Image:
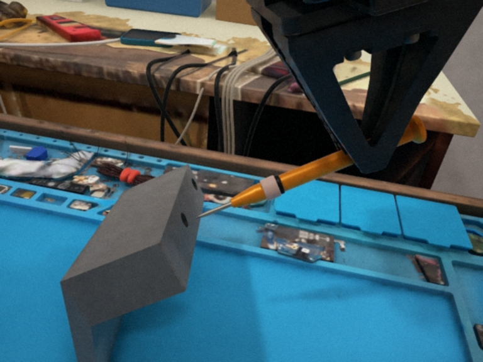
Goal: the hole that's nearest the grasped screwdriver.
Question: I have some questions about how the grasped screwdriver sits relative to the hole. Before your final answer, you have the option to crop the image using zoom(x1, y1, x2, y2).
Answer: zoom(150, 180, 250, 280)
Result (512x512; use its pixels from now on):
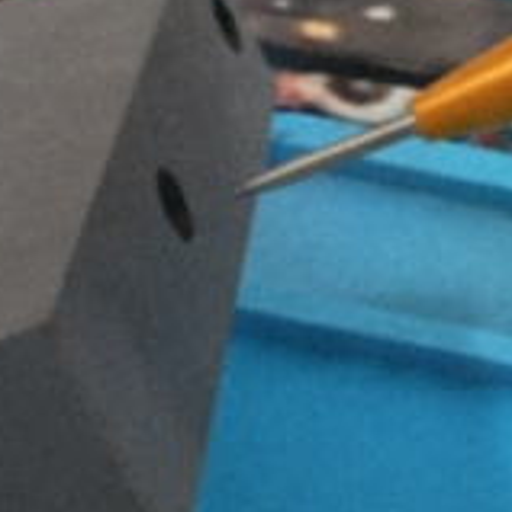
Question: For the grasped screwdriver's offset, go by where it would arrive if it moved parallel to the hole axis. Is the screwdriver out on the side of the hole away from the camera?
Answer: Yes
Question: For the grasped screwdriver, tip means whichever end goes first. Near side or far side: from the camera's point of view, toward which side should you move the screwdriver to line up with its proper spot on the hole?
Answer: Near side
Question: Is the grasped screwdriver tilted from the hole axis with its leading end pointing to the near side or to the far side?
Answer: Near side
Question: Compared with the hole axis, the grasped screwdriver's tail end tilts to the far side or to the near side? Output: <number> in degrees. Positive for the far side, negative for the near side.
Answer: 6
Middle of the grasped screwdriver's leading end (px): (235, 194)
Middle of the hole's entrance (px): (175, 205)
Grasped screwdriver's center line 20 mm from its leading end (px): (437, 113)
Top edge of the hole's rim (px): (160, 167)
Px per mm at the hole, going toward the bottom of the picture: 11.0
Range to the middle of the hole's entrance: 19.4 cm
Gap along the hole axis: 0.5 cm
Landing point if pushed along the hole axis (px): (189, 212)
